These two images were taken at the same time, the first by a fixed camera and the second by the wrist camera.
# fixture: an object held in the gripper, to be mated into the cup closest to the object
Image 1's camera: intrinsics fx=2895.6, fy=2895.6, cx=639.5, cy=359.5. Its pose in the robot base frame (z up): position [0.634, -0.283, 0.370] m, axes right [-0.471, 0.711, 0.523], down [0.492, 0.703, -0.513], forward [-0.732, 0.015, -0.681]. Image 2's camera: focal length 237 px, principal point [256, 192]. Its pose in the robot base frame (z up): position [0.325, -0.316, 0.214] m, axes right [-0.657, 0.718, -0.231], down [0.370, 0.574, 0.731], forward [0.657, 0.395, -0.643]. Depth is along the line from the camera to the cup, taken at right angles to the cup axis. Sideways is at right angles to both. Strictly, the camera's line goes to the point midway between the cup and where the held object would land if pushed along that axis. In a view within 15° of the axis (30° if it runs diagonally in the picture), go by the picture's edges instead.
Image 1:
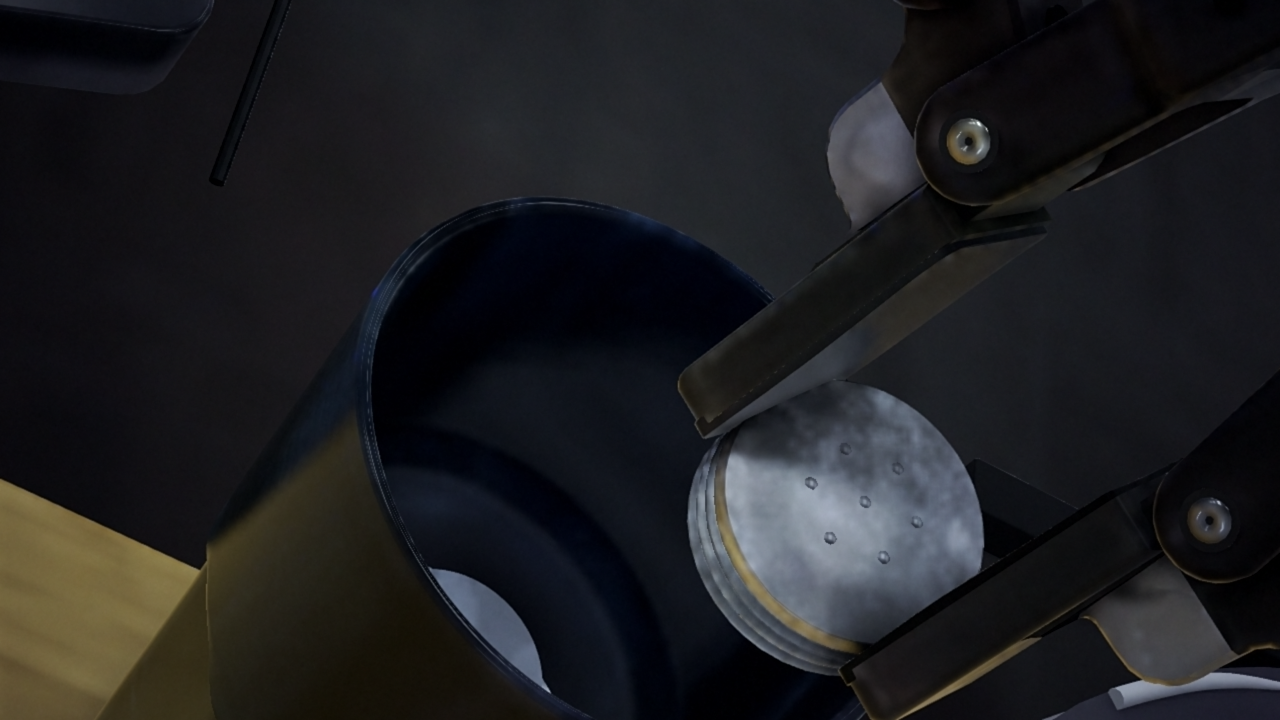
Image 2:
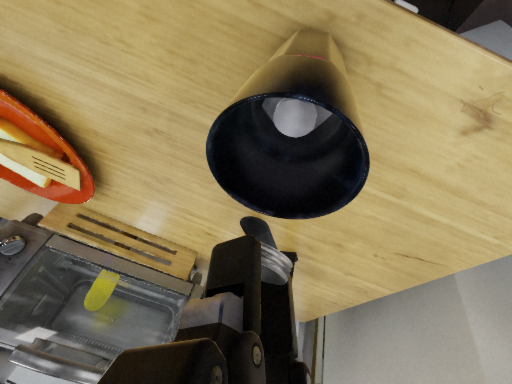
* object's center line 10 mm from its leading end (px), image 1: [861, 503]
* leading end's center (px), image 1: [820, 539]
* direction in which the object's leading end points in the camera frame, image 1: [-0.37, 0.42, 0.83]
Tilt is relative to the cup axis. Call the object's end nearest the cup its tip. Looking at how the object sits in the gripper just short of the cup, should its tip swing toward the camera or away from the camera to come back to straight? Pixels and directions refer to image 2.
Its tip should swing 9° away from the camera.
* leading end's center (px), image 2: [262, 253]
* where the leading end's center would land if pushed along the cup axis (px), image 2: [274, 205]
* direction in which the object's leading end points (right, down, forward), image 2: [0.40, -0.77, 0.49]
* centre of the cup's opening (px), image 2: [281, 171]
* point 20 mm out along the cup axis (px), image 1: [741, 380]
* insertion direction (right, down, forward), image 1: [-0.52, 0.51, 0.68]
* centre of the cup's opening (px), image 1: [648, 466]
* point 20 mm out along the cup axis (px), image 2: [273, 203]
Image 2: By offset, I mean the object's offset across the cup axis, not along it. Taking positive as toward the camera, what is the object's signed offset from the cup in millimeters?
-27 mm
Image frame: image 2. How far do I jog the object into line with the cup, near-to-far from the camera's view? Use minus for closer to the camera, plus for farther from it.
-27 mm
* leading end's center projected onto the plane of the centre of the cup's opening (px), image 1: [666, 667]
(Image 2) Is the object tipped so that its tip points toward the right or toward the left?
Its tip points toward the right.
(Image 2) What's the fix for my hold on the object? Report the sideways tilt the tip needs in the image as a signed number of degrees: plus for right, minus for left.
-10°
